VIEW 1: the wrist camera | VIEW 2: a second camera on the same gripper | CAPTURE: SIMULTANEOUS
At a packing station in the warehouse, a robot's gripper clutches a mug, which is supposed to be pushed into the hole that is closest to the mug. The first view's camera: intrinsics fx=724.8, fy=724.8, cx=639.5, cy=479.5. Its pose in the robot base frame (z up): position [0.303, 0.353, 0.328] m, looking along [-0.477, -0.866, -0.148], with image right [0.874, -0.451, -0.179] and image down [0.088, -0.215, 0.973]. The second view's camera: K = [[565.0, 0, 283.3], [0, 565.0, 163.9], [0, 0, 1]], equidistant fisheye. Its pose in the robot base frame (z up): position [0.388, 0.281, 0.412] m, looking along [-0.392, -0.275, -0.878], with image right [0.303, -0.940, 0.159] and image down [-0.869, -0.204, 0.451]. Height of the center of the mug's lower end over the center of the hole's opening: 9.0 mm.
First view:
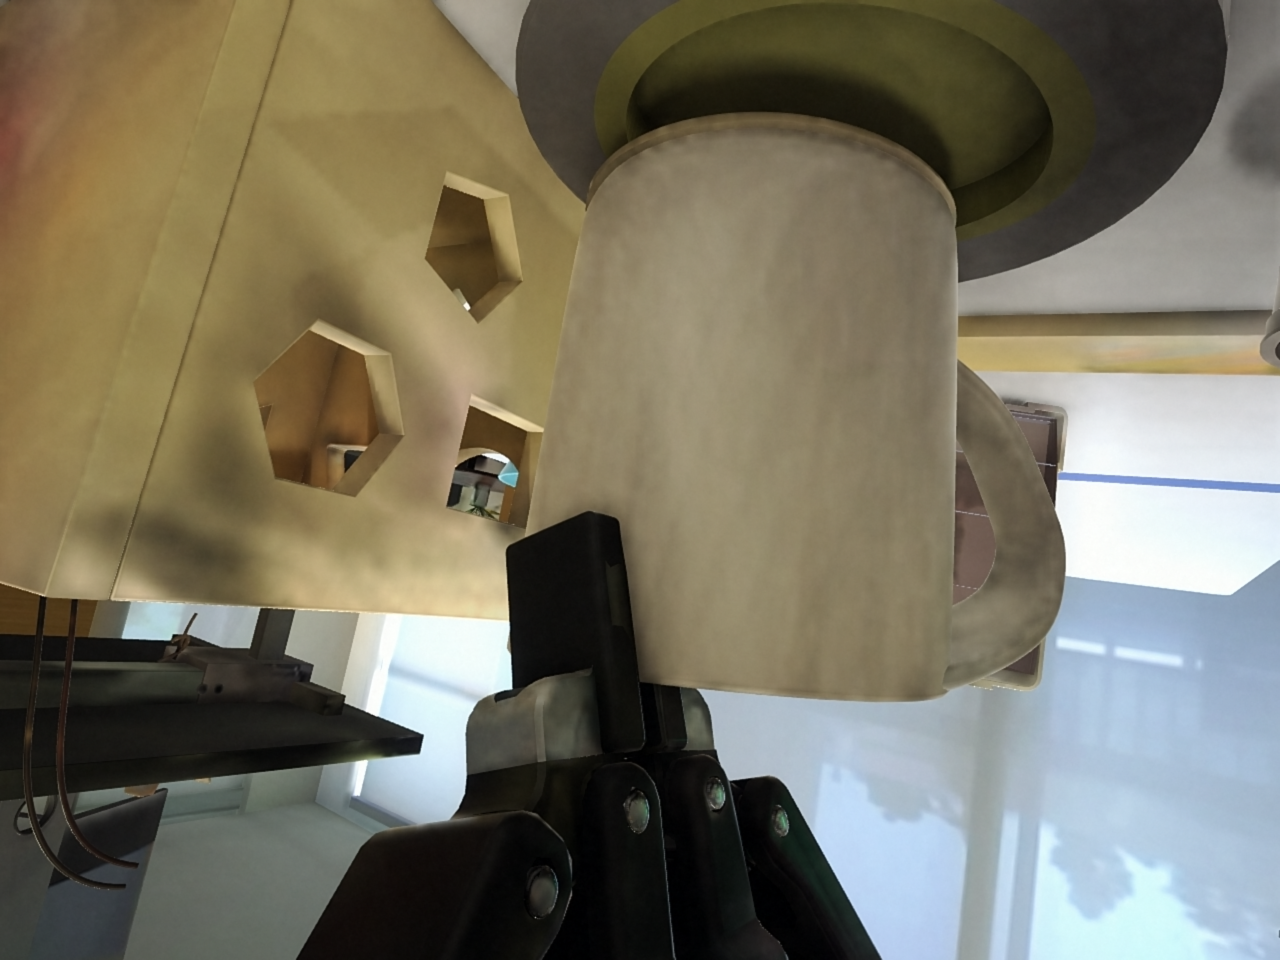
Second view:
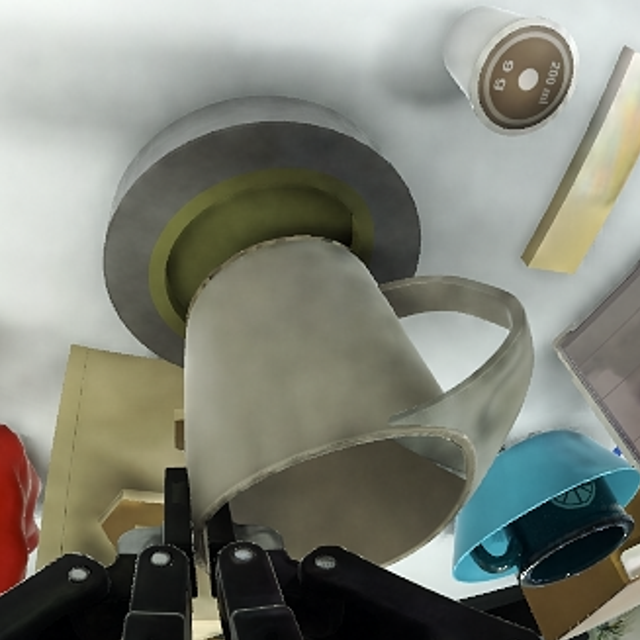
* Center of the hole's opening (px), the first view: (825, 157)
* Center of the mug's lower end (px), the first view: (763, 226)
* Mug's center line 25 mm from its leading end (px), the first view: (753, 325)
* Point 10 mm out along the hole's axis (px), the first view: (818, 200)
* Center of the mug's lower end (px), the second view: (282, 318)
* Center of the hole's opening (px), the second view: (267, 273)
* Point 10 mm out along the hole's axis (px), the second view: (270, 288)
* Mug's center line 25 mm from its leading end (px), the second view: (293, 358)
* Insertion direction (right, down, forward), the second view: [-0.16, -0.45, 0.88]
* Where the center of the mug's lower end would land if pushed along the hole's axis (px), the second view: (279, 304)
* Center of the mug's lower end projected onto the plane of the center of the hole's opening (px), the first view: (769, 191)
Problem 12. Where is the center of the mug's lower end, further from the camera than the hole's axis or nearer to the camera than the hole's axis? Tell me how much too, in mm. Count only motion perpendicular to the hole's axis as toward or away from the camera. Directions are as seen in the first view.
14.9 mm further
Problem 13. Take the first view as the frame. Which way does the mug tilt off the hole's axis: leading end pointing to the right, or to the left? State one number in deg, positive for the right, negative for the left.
-3
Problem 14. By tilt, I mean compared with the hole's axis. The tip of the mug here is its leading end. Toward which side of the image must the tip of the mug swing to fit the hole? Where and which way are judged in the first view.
Right
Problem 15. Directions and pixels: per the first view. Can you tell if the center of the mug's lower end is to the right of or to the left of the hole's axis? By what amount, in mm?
11.0 mm left
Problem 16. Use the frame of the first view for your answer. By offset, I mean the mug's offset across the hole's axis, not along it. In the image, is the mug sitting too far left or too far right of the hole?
Left
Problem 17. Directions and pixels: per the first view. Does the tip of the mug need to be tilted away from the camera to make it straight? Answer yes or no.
no
